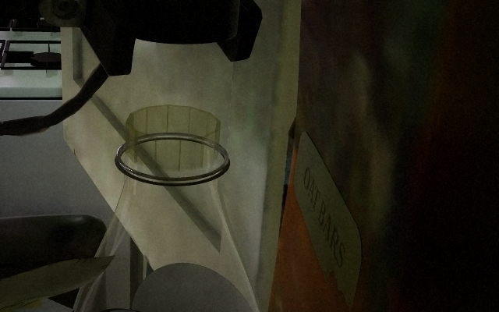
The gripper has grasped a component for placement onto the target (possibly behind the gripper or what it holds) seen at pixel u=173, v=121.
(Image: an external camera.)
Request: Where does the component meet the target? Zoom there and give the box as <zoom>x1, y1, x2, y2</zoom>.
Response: <zoom>40, 0, 270, 230</zoom>
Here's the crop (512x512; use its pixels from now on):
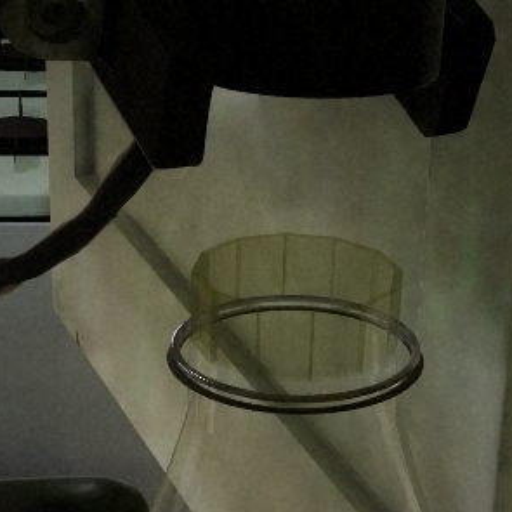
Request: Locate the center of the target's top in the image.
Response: [298, 269]
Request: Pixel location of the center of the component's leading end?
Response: [314, 72]
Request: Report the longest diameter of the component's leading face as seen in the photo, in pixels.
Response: 251 px
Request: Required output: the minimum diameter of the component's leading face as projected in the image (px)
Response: 54 px
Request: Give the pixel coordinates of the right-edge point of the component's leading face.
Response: [439, 76]
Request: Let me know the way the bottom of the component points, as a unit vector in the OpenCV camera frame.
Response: [-0.05, 0.93, 0.36]
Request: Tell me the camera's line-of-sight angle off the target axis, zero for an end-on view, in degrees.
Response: 68°
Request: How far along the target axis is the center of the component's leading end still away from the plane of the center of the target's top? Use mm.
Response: 30.2 mm
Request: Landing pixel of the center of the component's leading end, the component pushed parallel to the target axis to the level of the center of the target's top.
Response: [308, 255]
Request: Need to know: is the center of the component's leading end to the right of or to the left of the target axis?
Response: right
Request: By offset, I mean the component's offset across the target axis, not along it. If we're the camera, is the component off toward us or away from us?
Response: away from us
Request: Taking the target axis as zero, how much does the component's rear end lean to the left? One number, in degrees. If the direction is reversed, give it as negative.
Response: 1
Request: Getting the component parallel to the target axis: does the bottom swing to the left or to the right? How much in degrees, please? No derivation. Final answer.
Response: left, 1°
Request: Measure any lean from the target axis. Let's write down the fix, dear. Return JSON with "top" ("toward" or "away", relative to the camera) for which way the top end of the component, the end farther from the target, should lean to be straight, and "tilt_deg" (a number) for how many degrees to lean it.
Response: {"top": "toward", "tilt_deg": 3}
